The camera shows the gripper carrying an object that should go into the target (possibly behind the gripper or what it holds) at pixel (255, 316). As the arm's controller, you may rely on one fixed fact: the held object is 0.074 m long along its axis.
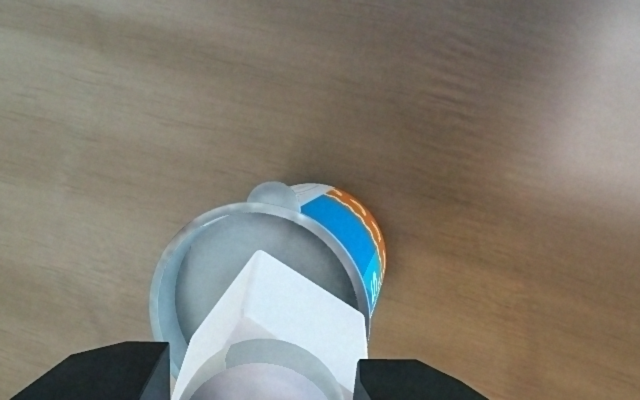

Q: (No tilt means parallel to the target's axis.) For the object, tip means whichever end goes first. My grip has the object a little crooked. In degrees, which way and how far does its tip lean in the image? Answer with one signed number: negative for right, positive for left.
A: 12°

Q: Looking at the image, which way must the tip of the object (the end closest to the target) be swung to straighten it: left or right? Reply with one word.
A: right

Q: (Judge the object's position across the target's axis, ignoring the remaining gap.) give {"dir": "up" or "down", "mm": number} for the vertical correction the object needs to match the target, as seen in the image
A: {"dir": "up", "mm": 0.9}

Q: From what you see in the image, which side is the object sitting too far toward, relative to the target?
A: The right

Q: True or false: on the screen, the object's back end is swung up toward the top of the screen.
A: True

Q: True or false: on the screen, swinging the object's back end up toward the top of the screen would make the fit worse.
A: True

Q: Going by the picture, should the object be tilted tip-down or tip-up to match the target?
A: tip-up
